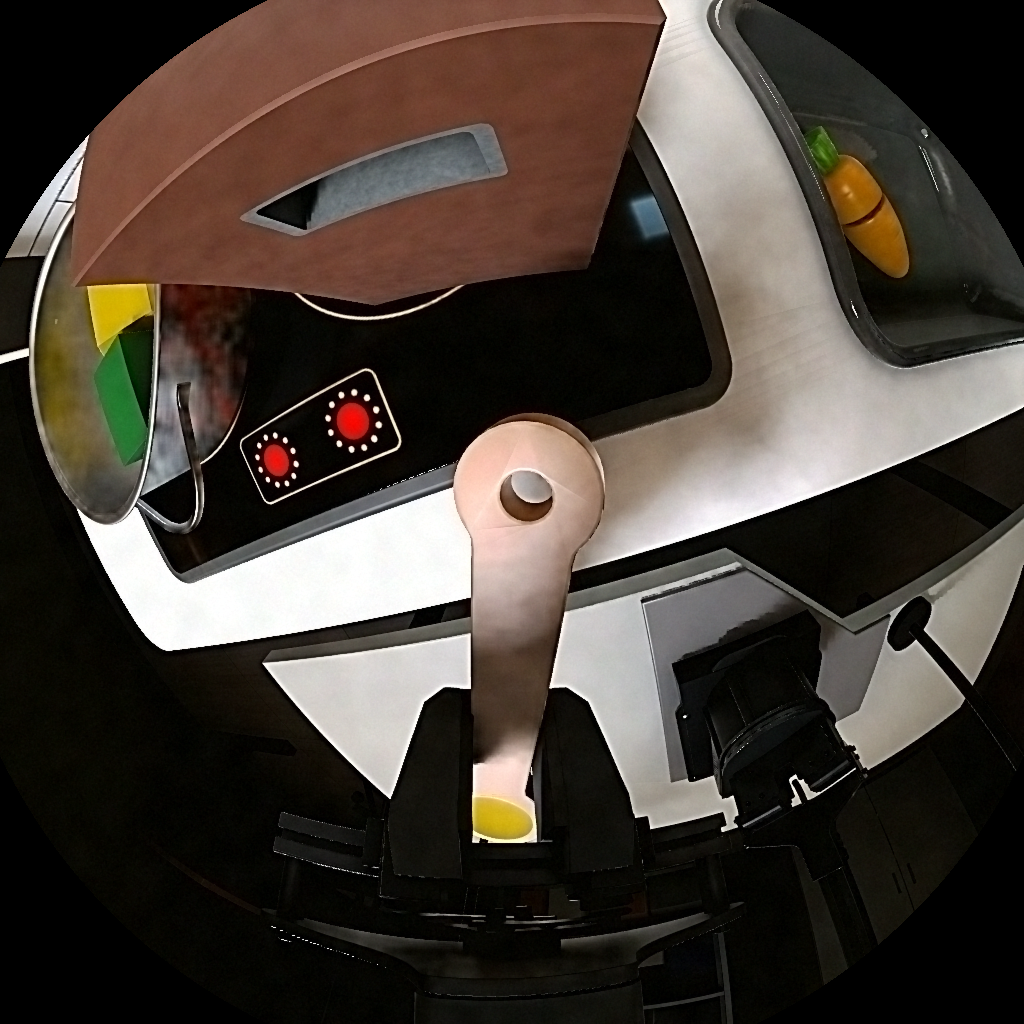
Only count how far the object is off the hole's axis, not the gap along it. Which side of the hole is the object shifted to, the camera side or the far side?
The far side, 12.2 mm.
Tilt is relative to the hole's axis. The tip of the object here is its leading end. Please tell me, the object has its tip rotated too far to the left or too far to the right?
Too far to the right.
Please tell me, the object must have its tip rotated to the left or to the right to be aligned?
To the left.
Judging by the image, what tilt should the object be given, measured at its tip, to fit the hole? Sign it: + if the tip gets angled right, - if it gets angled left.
-11°
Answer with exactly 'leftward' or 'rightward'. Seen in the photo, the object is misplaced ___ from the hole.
rightward
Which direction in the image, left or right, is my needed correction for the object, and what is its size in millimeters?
Left, 17.1 mm
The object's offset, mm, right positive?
17.1 mm
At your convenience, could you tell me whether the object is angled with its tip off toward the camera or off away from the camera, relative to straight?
Toward
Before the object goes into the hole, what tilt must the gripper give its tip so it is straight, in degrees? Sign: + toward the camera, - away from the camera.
-2°
